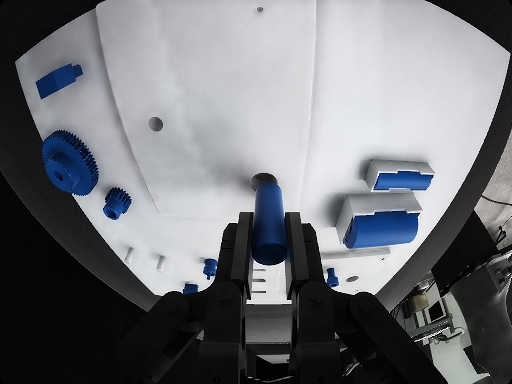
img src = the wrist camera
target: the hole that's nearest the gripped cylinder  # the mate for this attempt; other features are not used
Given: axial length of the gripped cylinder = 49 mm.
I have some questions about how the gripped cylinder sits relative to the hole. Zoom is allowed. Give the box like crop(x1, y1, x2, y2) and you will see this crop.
crop(200, 170, 340, 310)
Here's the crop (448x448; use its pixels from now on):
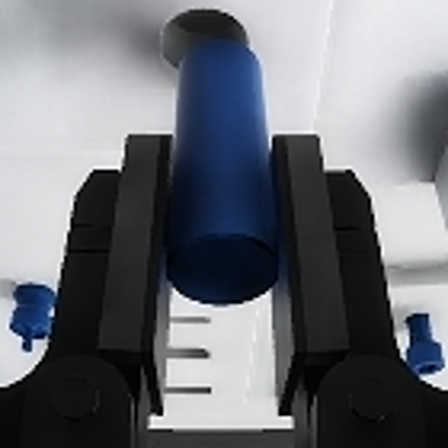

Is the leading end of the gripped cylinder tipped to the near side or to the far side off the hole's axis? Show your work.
Leading end at (220, 73)
30 mm back along its center line: (221, 180)
If it were straight, that would be at (222, 197)
The difference has a component of 16.1 px to the near side
At about 3.83 px/mm, that's 16.1 / 3.83 = 4.2 mm
Its tail end leans asin(4.2 / 30) = 8° that way, so its leading end points to the far side
Answer: Far side

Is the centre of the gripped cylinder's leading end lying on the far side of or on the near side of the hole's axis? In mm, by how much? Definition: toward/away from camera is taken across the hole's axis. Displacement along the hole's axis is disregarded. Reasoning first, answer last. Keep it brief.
Leading end at (220, 73), hole at (204, 44)
Gap along the axis ≈ 3.1 mm
Pushed straight in, it lands at (219, 62)
Its miss has a component of 18.5 px to the far side
Scale that way ≈ 3.91 px/mm
Offset = 18.5 / 3.91 = 4.7 mm
Answer: Far side, 4.7 mm
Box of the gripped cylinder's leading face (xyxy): [178, 37, 261, 106]
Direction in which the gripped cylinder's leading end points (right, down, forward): [0.04, -0.56, 0.83]
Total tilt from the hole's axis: 8°
